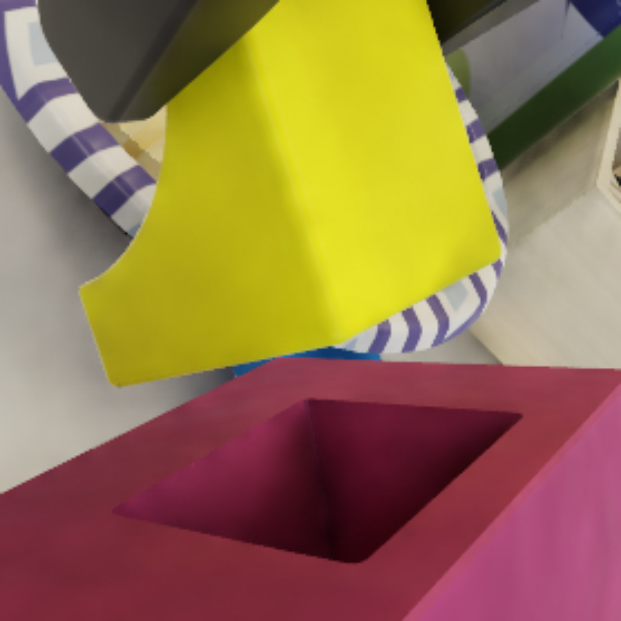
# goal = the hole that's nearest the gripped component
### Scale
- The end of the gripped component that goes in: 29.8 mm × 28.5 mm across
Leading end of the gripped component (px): (316, 322)
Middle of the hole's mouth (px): (325, 460)
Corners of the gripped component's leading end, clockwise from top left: (106, 393), (301, 307), (508, 257), (342, 347)
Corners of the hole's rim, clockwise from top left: (105, 512), (305, 397), (527, 413), (359, 566)
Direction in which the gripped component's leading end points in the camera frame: [0.30, 0.95, 0.03]
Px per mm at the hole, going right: 10.0
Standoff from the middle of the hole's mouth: 14.4 mm
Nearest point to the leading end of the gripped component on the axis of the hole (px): (301, 322)
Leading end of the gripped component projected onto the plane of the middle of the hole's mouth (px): (341, 462)
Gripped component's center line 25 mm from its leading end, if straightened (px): (271, 62)
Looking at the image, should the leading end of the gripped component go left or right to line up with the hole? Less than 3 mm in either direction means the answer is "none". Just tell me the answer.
none
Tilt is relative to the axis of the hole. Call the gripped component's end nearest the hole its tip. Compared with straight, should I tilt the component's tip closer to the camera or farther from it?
Farther from the camera.
